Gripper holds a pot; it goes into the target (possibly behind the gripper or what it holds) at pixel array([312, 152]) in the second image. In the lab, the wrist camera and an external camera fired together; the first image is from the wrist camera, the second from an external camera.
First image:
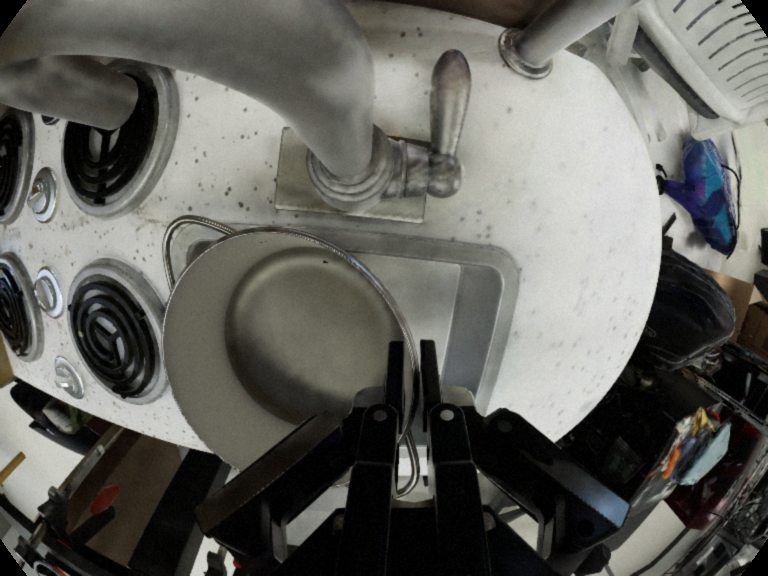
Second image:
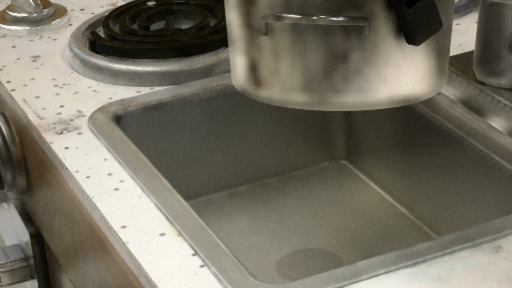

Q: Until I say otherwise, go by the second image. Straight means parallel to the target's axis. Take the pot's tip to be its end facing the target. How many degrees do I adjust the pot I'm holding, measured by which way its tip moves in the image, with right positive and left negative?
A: 3°
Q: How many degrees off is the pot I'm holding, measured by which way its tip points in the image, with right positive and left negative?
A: -3°
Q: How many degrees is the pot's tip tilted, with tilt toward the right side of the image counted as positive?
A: -3°
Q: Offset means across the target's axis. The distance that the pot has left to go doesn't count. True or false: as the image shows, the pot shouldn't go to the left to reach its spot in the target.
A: False
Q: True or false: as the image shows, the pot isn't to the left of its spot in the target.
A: True
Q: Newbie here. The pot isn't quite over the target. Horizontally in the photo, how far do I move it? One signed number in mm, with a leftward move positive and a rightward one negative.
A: +16.2 mm
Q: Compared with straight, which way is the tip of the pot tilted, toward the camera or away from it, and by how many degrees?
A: Toward the camera, 12°
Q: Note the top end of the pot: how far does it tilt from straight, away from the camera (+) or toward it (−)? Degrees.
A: 12°
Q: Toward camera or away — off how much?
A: 24.4 mm away from the camera.
